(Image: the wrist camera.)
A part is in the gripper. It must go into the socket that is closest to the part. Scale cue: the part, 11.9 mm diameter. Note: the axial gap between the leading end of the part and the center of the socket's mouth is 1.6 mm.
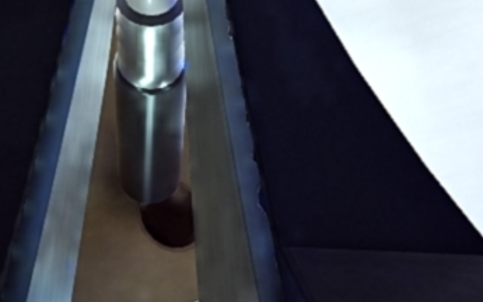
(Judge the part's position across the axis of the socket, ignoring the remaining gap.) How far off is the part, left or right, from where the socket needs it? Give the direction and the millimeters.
4.8 mm left
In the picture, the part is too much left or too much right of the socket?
Too much left
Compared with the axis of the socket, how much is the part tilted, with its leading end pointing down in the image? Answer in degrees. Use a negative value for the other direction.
1
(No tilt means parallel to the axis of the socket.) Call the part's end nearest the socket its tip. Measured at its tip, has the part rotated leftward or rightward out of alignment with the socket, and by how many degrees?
Rightward, 16°
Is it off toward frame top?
Yes
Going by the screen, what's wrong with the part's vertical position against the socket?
It's high
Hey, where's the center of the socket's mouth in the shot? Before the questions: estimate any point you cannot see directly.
(172, 214)
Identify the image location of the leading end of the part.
(149, 176)
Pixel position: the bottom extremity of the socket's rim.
(173, 248)
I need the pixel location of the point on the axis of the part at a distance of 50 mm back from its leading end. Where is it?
(150, 24)
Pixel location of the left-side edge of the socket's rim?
(140, 210)
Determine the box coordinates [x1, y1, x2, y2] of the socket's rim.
[140, 182, 203, 248]
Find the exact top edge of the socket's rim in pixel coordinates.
(170, 182)
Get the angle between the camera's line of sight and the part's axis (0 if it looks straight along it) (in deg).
26°
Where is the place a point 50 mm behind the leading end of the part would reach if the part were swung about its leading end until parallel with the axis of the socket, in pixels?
(242, 34)
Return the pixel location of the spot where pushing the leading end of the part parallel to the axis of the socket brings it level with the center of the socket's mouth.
(147, 180)
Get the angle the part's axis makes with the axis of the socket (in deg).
16°
